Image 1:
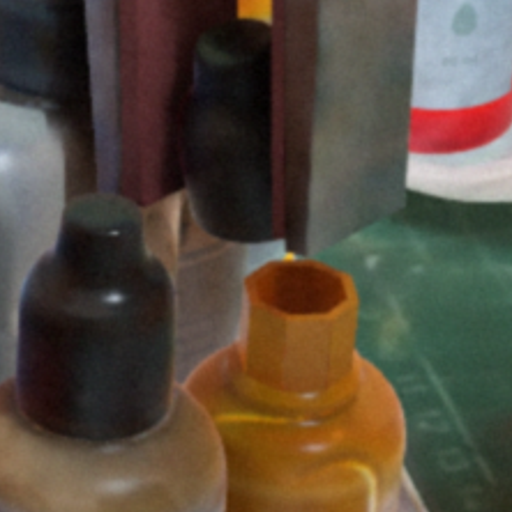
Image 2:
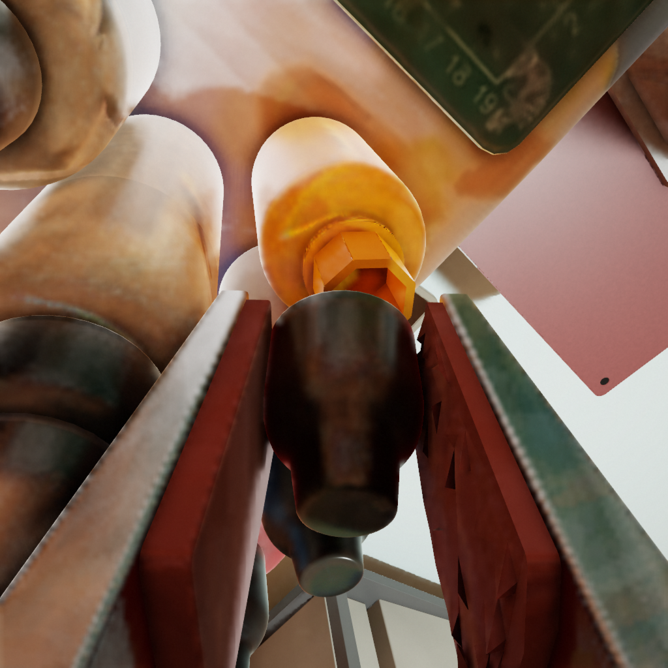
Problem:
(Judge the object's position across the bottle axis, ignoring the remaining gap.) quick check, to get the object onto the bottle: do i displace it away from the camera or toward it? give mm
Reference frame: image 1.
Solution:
toward the camera, 3.0 mm
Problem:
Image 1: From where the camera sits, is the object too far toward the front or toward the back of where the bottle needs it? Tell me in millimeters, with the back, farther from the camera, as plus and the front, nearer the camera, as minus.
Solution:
+3.0 mm
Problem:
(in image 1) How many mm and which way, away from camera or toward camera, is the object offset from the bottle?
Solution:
3.0 mm away from the camera.
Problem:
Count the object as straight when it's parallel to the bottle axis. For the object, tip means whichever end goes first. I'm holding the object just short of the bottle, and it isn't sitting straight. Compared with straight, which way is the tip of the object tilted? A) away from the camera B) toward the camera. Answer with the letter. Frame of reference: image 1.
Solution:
A
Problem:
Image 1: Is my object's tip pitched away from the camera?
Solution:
Yes.
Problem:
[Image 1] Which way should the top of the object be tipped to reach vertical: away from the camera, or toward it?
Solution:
away
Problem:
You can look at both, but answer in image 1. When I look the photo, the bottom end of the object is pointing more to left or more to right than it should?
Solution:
right
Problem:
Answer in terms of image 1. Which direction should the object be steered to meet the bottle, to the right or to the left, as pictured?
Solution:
It should be steered to the right.
